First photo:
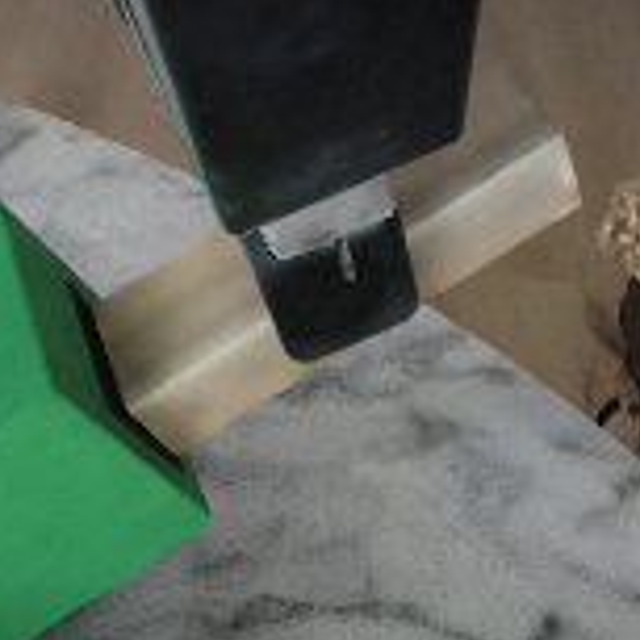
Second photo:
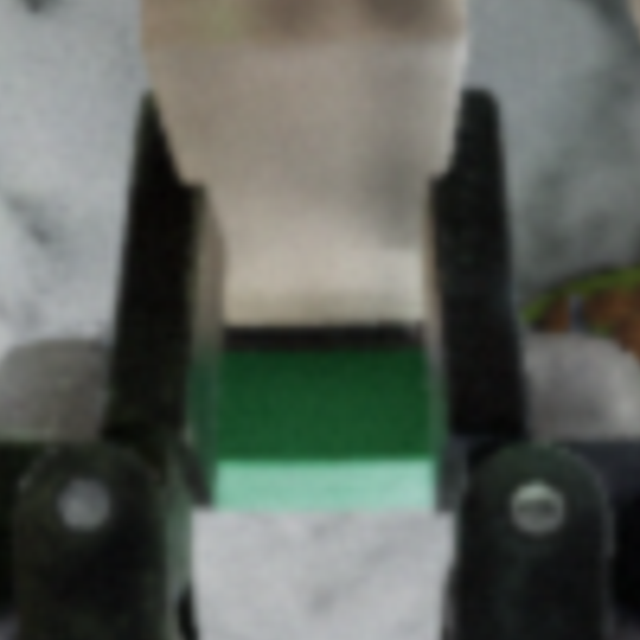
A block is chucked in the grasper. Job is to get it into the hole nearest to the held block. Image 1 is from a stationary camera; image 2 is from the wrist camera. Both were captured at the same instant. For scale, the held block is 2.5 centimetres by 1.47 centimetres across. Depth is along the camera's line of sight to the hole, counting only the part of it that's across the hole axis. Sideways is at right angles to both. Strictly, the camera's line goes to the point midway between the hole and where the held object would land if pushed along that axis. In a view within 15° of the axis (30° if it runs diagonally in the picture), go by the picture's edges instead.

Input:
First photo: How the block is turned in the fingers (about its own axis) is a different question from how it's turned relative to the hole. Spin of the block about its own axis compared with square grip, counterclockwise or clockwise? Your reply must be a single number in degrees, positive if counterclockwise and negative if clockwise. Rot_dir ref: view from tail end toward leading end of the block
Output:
1

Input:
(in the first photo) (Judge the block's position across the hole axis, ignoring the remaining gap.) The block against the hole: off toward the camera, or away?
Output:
toward the camera

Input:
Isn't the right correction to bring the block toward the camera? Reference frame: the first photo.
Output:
No

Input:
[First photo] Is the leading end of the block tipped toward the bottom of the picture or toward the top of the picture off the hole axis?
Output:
up

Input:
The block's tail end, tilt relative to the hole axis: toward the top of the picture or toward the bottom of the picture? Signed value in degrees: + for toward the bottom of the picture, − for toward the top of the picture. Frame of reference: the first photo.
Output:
2

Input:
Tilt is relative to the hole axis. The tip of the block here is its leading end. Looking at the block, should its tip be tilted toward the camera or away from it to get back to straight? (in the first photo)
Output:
away

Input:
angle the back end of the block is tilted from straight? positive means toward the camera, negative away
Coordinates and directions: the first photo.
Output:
-2°
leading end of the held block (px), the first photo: [132, 382]
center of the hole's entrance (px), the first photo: [125, 376]
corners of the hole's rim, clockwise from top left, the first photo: [73, 292], [136, 352], [176, 460], [111, 405]
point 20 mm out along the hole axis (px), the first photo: [223, 308]
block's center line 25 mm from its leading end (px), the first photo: [261, 300]
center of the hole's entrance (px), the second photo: [306, 271]
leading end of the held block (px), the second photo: [324, 269]
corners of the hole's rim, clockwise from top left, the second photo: [197, 207], [413, 203], [418, 335], [195, 339]
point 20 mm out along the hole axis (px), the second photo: [299, 223]
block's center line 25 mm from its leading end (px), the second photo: [318, 197]
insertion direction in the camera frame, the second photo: [0.00, 0.44, 0.90]
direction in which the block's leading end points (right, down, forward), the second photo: [0.00, 0.48, 0.88]
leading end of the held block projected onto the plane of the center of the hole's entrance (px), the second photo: [324, 271]
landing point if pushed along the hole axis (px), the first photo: [128, 385]

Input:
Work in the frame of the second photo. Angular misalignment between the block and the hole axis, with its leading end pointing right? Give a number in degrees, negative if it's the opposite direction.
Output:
0
